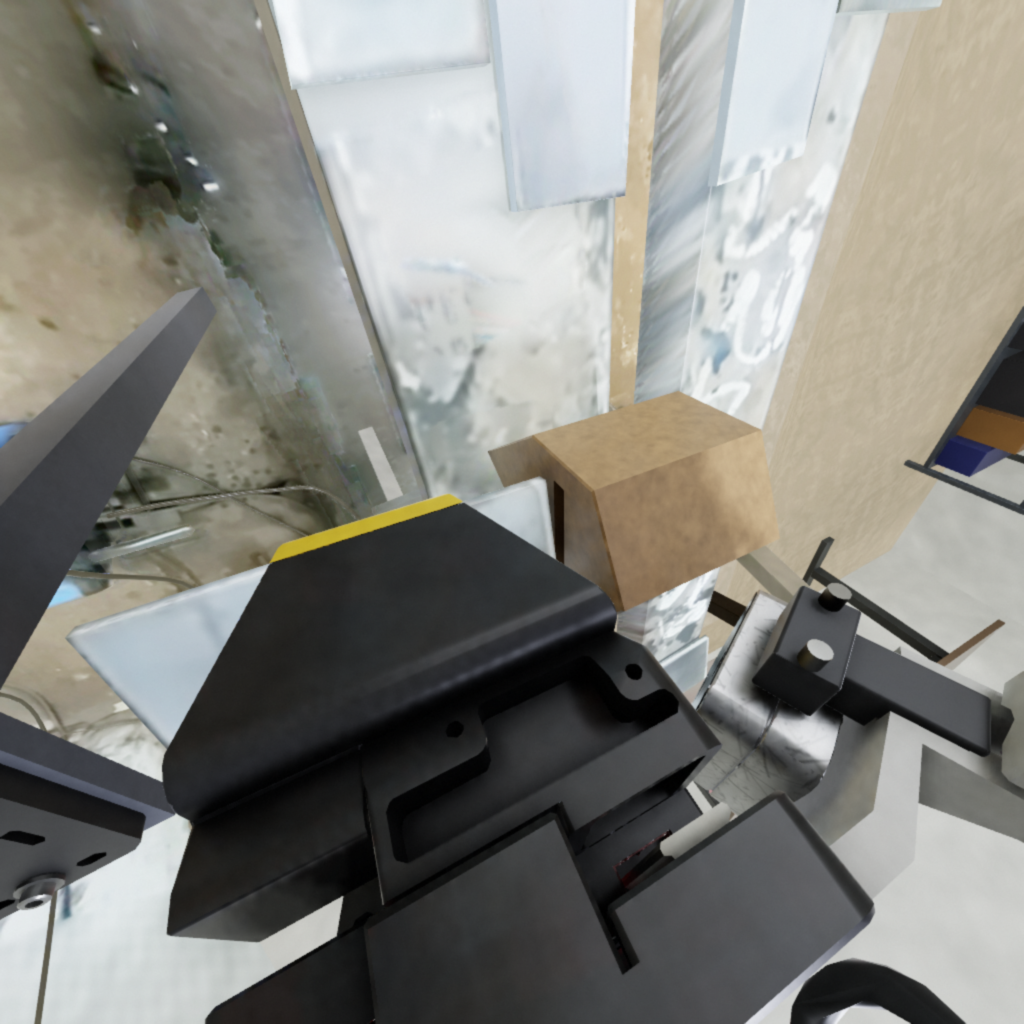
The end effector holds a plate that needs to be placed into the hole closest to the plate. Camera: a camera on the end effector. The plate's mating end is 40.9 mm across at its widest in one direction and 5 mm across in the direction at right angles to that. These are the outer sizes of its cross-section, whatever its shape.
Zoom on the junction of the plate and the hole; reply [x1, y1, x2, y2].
[100, 270, 670, 840]
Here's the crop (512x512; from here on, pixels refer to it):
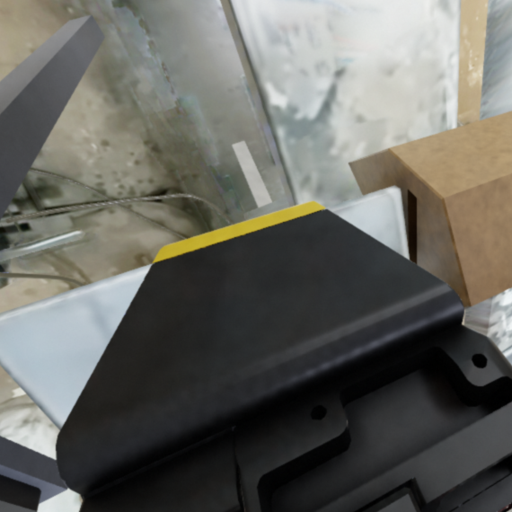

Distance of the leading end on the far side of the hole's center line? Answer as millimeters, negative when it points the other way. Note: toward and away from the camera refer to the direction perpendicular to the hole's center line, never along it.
2.5

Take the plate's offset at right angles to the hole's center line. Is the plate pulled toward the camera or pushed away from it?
pushed

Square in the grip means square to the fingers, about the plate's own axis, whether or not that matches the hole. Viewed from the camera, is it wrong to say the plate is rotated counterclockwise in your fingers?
No

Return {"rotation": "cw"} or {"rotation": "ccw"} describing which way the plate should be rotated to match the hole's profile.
{"rotation": "cw"}

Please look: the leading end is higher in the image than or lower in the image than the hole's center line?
Higher
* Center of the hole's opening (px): x=412, y=239
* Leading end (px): x=405, y=236
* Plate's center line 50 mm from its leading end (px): x=275, y=285
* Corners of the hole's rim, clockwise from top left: x=407, y=188, x=416, y=198, x=416, y=282, x=409, y=272
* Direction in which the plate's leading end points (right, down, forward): [0.91, -0.32, 0.28]
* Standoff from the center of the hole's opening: 1.3 mm
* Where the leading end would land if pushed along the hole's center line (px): x=408, y=234
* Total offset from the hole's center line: 3.4 mm
